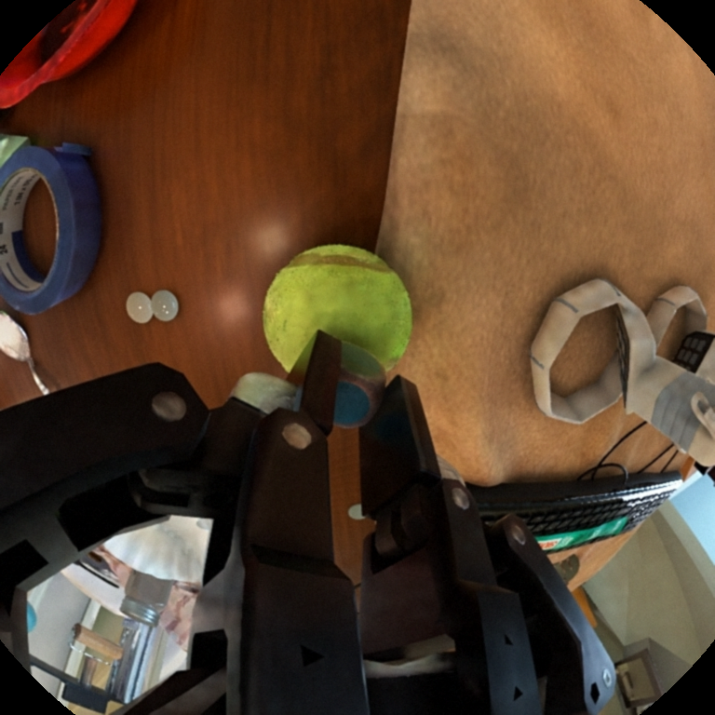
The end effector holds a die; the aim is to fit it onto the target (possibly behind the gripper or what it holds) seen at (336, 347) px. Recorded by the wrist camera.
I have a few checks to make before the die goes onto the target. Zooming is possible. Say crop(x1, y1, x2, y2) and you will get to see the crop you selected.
crop(280, 320, 390, 430)
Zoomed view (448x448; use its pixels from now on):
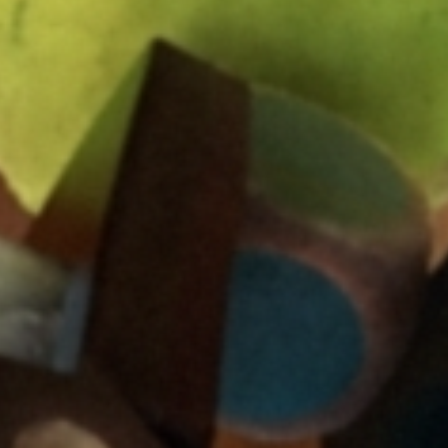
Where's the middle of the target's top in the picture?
[230, 110]
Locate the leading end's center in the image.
[270, 193]
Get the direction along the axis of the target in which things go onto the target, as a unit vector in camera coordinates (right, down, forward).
[-0.03, -0.44, 0.90]
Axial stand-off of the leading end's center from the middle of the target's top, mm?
5.2 mm
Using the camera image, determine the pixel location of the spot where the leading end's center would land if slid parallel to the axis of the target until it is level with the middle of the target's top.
[270, 164]
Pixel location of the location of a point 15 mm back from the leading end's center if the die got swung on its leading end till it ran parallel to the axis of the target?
[270, 291]
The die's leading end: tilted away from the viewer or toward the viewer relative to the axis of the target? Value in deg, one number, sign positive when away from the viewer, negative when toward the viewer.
0
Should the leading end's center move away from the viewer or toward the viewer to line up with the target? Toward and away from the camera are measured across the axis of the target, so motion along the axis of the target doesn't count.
toward
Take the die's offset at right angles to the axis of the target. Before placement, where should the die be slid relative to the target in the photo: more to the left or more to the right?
It should be slid more to the left.
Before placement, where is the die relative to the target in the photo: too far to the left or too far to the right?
It's too far to the right.
